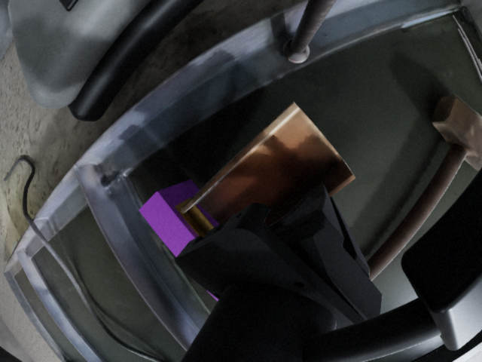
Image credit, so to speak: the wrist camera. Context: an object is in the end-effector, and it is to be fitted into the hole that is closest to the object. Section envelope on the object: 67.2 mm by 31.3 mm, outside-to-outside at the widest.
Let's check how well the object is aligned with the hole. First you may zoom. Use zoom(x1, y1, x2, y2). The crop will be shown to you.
zoom(130, 80, 350, 300)
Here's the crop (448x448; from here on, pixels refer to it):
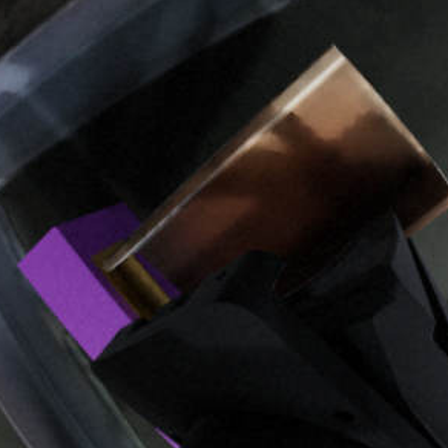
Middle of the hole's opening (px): (158, 309)
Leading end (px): (168, 300)
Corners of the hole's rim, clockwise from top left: (98, 264), (125, 247), (210, 347), (195, 377)
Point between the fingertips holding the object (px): (386, 227)
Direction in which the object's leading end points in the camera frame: [-0.68, 0.59, 0.43]
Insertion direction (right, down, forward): [-0.75, 0.62, 0.23]
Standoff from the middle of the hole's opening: 10.1 mm
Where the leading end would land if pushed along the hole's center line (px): (153, 312)
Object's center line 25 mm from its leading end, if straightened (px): (208, 269)
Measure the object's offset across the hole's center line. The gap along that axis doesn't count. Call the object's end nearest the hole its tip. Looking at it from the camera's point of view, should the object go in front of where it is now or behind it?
behind
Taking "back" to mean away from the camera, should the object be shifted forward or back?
back
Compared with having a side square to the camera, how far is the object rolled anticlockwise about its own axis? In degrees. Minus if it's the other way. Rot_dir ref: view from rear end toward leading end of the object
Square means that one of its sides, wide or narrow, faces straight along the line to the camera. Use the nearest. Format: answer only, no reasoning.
13
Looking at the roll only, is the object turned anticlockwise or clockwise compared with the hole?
Anticlockwise
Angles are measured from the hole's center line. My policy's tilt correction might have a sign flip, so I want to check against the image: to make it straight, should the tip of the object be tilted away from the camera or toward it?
The tip should be tilted toward the camera.
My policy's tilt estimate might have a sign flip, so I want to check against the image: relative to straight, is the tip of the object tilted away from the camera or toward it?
The tip is tilted away from the camera.
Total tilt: 12°
